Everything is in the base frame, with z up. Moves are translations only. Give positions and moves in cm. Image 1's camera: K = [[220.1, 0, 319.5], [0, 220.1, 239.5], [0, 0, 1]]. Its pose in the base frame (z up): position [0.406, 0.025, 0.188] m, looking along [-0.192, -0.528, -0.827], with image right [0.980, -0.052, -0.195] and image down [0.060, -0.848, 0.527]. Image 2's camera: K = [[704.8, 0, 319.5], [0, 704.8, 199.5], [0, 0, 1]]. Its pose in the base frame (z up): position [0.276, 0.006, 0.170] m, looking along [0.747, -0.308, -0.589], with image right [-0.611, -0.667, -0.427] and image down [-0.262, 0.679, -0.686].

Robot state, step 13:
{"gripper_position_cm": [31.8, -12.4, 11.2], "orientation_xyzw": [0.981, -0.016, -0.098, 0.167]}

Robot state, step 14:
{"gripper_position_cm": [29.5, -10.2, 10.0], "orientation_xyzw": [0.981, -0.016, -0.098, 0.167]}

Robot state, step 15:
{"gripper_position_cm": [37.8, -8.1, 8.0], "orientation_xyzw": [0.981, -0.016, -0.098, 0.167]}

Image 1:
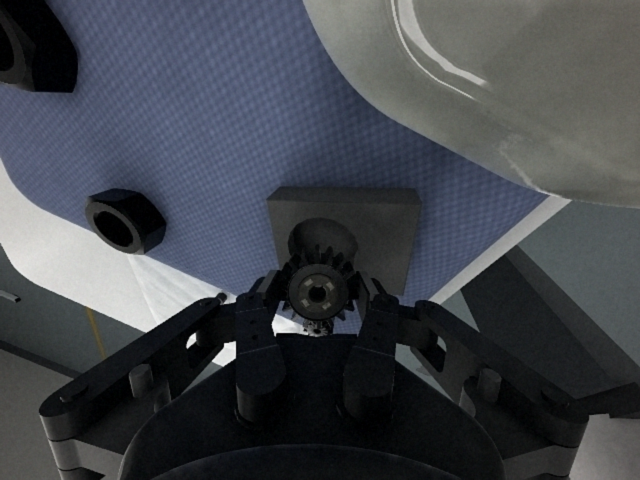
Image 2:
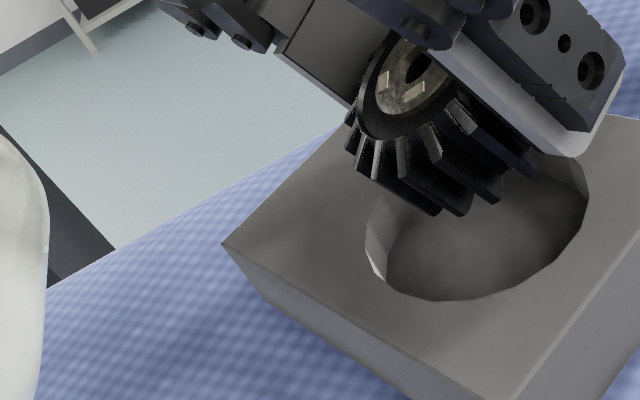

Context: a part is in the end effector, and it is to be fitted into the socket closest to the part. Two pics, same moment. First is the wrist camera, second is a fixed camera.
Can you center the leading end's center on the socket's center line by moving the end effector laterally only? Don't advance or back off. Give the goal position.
[37.8, -6.7, 8.0]
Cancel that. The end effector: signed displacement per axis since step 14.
[8.3, 2.1, -2.0]
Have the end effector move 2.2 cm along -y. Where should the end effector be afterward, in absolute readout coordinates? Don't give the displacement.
[37.8, -10.3, 8.0]
